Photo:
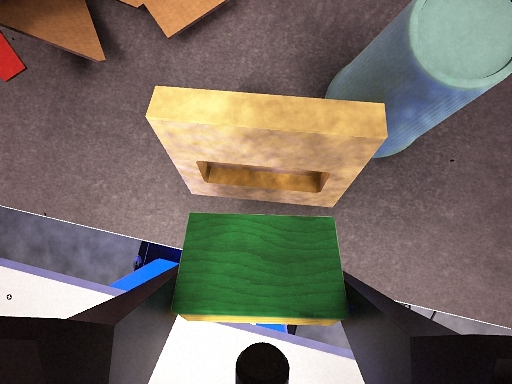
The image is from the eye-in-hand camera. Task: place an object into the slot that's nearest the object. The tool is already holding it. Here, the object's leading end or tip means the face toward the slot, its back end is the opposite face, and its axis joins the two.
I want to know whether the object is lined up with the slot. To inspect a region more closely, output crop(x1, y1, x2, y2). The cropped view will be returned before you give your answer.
crop(180, 100, 430, 350)
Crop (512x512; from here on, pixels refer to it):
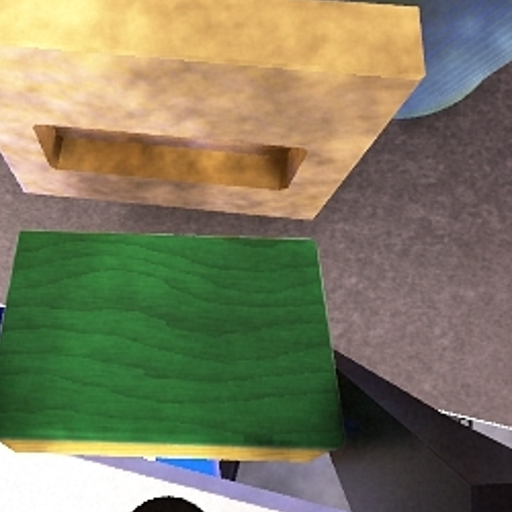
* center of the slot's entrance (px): (168, 159)
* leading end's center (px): (165, 255)
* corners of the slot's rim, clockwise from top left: (30, 123), (310, 148), (286, 191), (50, 168)
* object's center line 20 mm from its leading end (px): (164, 331)
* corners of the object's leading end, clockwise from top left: (17, 226), (317, 236), (292, 280), (36, 272)
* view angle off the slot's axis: 64°
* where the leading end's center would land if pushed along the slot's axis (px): (176, 153)
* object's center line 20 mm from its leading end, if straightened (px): (158, 334)
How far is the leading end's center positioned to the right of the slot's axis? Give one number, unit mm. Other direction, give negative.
2
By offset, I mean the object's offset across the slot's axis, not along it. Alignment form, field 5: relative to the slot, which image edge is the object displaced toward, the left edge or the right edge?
Right edge
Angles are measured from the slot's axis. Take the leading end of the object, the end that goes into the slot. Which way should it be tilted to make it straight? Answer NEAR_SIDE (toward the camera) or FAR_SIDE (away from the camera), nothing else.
NEAR_SIDE
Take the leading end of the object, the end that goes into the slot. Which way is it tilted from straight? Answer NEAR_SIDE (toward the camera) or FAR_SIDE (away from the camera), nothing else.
FAR_SIDE
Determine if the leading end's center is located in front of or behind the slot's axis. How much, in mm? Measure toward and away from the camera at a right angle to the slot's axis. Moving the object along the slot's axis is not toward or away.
4 mm in front
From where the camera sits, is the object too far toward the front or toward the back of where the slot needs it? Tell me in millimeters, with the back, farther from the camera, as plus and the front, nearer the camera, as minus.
-4 mm
